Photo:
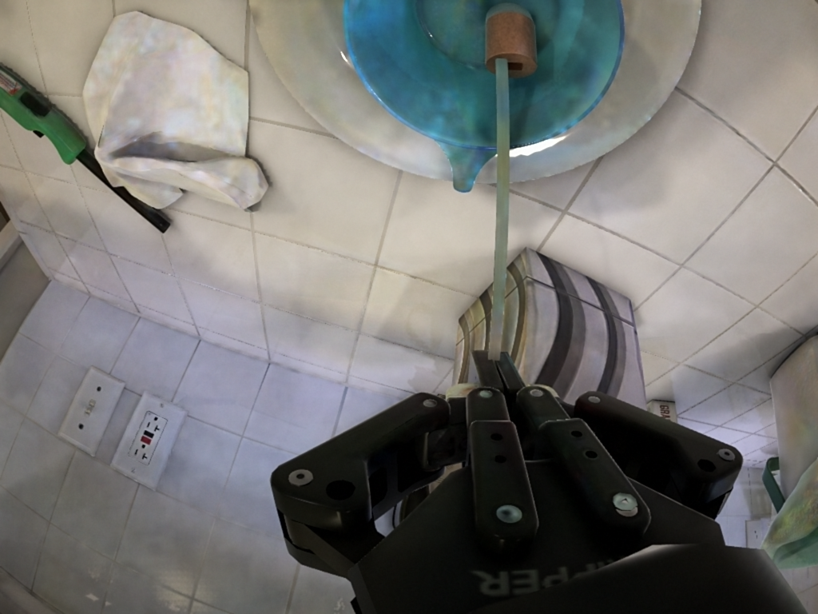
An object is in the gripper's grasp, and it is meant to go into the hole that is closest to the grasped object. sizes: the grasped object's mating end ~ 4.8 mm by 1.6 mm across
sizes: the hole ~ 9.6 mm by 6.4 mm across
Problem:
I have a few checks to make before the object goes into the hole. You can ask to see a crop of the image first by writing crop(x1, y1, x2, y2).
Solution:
crop(450, 40, 550, 140)
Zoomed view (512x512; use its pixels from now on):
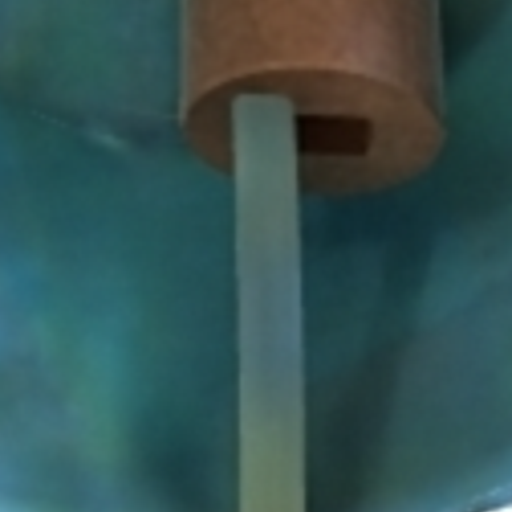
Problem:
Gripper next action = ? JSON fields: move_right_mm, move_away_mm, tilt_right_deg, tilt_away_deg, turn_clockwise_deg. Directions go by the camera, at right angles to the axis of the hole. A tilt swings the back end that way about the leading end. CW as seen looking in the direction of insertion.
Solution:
{"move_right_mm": 3.9, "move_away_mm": 6.6, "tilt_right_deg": -1, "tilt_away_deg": -7, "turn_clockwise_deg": -6}
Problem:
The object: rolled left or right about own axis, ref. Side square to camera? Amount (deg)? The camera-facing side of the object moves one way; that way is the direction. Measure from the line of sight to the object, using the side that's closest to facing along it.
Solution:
Hard to tell from this view: somewhere between 0.0° and 31.0° right. A closer look or another angle would help.
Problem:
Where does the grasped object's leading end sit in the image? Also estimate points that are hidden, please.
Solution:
(263, 98)
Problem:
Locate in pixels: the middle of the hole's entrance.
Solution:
(312, 134)
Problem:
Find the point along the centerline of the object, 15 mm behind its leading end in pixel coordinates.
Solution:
(267, 271)
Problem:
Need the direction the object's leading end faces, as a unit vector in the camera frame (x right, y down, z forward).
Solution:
[0.02, -0.98, -0.20]
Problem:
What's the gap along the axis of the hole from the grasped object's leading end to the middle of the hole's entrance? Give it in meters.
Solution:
0.0007 m
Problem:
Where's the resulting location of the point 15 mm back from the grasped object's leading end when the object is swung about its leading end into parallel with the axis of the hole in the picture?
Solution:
(263, 262)
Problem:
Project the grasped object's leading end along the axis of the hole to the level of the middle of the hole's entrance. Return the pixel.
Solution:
(263, 91)
